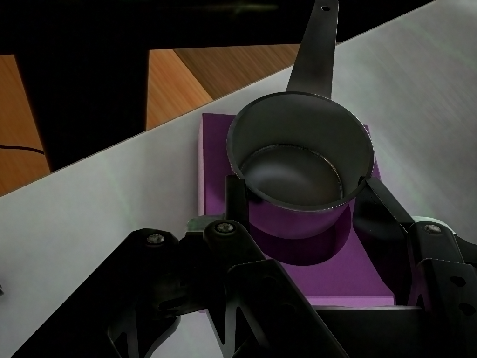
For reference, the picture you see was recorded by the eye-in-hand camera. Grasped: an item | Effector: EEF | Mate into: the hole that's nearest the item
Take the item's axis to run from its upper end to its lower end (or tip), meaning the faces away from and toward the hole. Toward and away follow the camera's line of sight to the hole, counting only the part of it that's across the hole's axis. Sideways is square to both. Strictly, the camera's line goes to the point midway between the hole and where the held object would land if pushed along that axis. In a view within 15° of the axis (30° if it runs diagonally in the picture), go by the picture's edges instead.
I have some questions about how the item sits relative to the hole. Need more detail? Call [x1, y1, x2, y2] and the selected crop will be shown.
[197, 30, 477, 310]
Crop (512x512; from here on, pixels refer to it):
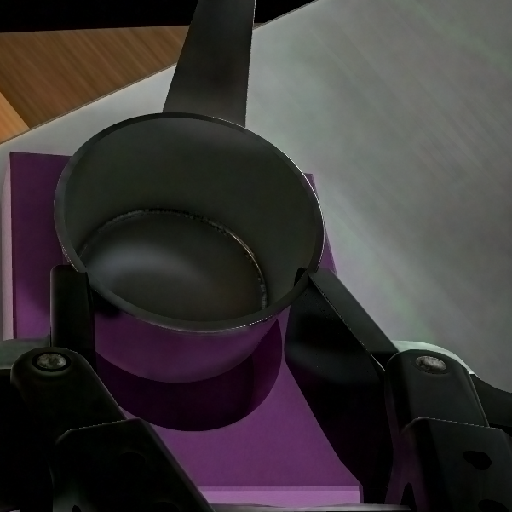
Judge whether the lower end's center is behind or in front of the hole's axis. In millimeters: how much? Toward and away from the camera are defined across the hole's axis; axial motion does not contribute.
1.5 mm behind
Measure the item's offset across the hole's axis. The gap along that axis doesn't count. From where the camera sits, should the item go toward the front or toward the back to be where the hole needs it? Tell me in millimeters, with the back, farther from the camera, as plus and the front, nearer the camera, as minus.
-1.5 mm
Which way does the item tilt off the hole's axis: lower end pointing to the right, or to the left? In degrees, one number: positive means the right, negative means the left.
7.6
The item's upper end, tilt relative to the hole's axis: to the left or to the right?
left
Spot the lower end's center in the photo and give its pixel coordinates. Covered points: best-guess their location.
[167, 291]
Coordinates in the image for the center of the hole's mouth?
[178, 326]
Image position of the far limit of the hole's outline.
[223, 251]
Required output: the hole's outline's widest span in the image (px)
221
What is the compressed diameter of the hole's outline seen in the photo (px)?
185
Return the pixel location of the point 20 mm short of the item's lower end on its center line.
[181, 242]
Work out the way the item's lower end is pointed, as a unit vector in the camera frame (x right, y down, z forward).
[-0.05, 0.55, 0.84]
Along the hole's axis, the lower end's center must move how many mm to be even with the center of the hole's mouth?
8.1 mm
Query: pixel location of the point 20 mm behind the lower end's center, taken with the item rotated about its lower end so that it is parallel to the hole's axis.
[193, 246]
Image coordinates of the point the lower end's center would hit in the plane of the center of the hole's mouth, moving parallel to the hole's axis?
[158, 307]
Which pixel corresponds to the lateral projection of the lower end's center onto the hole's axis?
[188, 310]
